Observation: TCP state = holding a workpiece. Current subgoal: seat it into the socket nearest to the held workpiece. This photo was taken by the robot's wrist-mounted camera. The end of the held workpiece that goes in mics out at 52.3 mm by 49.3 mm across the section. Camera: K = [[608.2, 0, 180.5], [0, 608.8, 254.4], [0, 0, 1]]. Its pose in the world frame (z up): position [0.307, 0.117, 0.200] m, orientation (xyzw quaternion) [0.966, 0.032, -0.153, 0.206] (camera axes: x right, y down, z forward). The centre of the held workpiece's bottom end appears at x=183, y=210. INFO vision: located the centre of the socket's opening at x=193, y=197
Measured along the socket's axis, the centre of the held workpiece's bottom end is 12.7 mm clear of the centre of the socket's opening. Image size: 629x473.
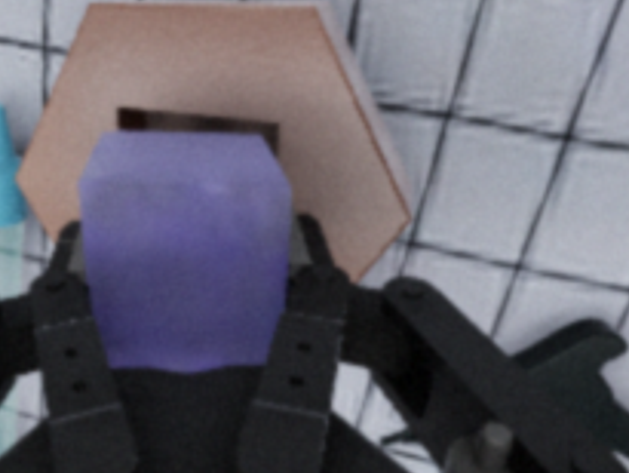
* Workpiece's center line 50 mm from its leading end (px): x=179, y=279
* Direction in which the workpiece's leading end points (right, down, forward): [0.02, -0.41, 0.91]
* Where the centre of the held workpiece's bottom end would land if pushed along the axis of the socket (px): x=194, y=197
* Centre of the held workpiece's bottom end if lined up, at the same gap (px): x=182, y=210
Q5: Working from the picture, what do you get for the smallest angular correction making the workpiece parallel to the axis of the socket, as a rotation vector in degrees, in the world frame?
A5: [0, -17, 0]
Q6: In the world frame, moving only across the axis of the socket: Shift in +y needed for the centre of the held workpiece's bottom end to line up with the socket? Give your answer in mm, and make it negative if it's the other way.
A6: 0
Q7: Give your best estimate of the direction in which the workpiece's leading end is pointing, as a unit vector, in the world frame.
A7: [-0.29, 0.00, -0.96]
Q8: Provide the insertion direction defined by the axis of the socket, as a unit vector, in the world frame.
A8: [0.00, 0.00, -1.00]
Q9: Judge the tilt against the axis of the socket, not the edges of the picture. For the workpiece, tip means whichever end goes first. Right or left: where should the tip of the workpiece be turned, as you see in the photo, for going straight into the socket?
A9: right
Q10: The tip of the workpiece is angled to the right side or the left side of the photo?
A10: It is angled to the left side.
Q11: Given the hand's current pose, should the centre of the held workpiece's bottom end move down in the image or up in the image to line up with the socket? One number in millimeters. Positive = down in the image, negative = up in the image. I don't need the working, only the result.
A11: 0
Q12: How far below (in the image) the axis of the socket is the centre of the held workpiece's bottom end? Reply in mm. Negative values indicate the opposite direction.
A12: 0
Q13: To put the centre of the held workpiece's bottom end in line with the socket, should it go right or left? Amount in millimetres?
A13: 0 mm
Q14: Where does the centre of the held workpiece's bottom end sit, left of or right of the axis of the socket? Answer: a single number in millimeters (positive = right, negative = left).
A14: 0
